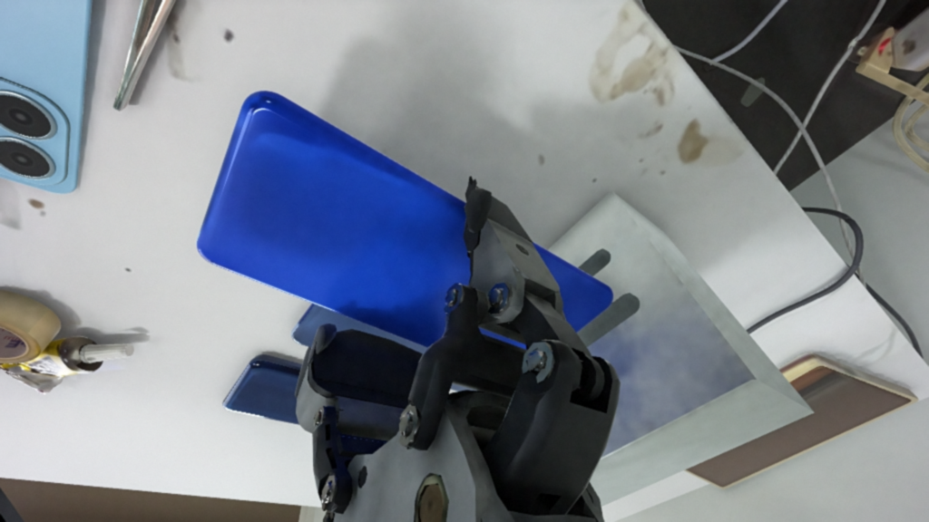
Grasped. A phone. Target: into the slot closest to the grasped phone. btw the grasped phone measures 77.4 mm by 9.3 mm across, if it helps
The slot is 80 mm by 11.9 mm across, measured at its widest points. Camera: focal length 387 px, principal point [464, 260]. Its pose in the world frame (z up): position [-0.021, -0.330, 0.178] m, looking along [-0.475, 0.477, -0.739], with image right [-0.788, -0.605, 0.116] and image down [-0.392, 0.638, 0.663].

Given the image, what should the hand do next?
Tilt the phone's tail end 6° closer to the camera, pivoting on its leading end. Move the phone 3.8 mm closer to the camera. Then guide it straight in.

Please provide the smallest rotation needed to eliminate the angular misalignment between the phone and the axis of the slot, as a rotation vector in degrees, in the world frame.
[0, -5, -3]

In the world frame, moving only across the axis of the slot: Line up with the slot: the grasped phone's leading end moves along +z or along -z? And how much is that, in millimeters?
+z, 2.9 mm

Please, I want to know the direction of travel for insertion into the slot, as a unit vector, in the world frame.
[-1.00, 0.00, 0.00]
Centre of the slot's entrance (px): [573, 344]
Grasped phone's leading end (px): [563, 340]
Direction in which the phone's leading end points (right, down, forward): [0.82, 0.42, 0.39]
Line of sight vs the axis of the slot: 43°
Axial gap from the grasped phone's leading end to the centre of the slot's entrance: 3.5 mm
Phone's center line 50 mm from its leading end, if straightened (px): [488, 307]
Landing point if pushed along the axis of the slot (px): [567, 342]
